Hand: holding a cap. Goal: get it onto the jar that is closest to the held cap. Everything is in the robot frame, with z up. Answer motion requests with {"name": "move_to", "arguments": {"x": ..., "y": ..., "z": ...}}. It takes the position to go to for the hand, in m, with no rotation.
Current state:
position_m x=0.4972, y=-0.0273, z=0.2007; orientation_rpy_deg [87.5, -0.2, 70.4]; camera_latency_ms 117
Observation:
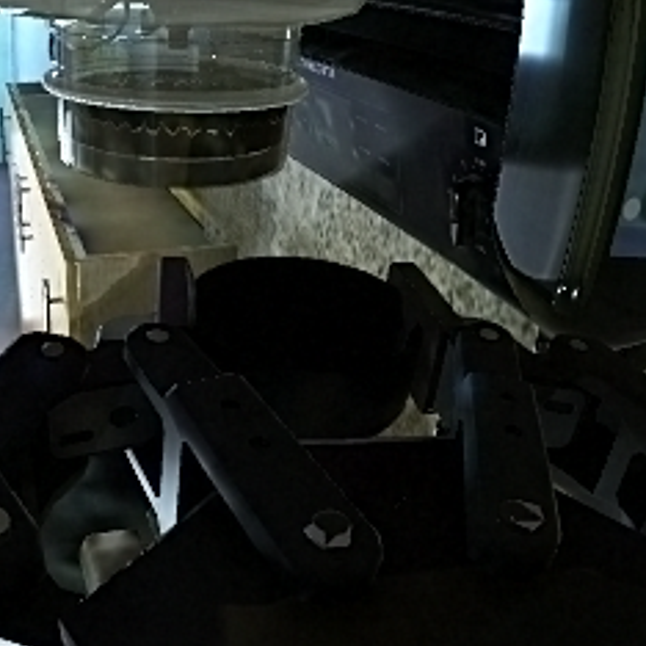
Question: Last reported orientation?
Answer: [87.5, -0.2, 70.4]
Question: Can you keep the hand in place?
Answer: {"name": "move_to", "arguments": {"x": 0.4972, "y": -0.0273, "z": 0.2007}}
